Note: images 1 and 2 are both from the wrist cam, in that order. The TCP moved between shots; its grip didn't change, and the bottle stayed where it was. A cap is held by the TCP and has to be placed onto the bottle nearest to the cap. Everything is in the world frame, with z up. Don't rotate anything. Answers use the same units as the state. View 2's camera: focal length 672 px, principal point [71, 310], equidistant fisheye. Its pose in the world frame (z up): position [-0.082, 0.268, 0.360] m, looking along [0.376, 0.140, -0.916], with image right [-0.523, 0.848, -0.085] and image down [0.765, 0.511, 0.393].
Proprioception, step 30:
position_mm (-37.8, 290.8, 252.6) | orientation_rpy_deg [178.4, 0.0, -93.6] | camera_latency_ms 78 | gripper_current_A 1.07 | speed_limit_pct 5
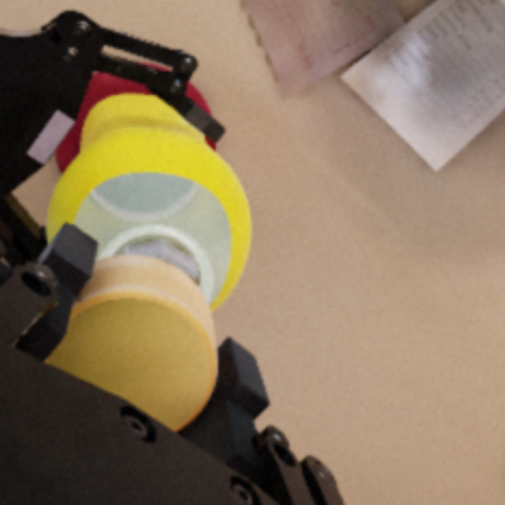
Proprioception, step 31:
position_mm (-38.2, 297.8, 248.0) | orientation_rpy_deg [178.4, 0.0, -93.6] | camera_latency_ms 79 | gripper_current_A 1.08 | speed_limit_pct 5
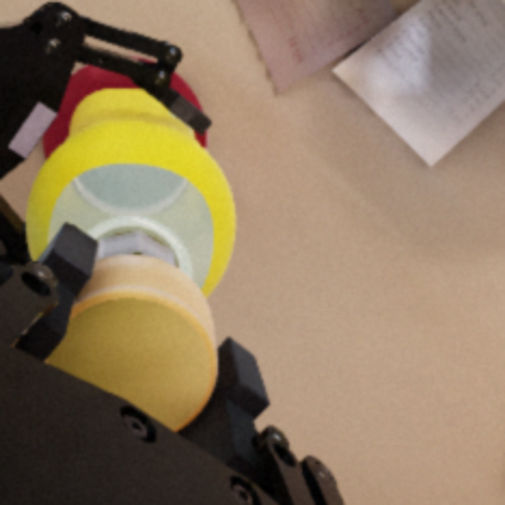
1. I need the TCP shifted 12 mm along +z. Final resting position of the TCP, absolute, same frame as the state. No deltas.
(-38.2, 297.8, 260.0)
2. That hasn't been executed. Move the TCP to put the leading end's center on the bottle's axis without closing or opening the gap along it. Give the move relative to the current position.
(5.1, 3.2, 0.0)
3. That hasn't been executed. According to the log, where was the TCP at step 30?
(-37.8, 290.8, 252.6)
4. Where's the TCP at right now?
(-38.2, 297.8, 248.0)
